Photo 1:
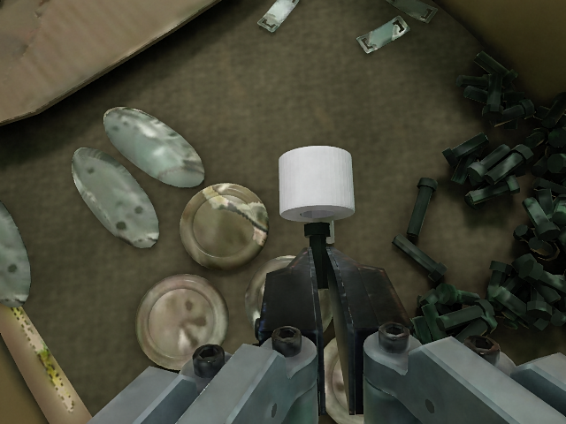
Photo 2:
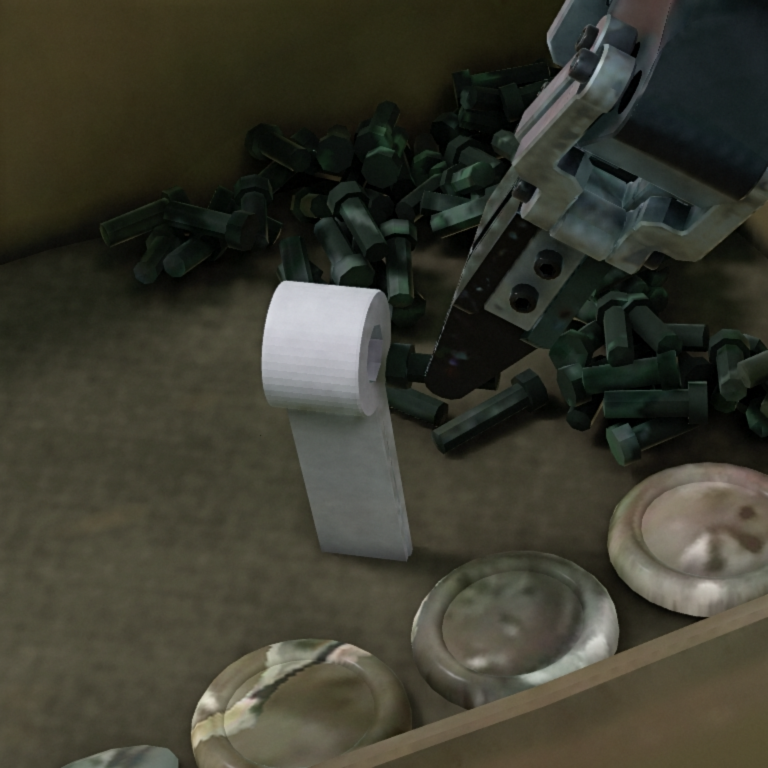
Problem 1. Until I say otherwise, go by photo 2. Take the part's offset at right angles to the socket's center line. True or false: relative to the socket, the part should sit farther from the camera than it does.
False
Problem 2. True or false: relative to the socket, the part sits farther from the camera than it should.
True
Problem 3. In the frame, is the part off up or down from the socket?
down
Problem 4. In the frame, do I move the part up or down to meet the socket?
up
